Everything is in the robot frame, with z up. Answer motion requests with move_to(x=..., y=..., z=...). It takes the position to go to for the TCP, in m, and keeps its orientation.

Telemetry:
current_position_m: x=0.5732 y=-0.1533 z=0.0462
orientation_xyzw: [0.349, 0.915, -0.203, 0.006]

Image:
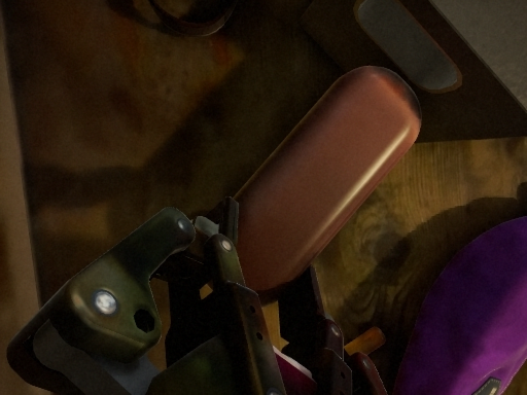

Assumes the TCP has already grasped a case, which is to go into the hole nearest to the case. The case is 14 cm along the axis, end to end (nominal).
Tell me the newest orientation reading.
[0.349, 0.915, -0.203, 0.006]
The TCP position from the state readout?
x=0.5732 y=-0.1533 z=0.0462
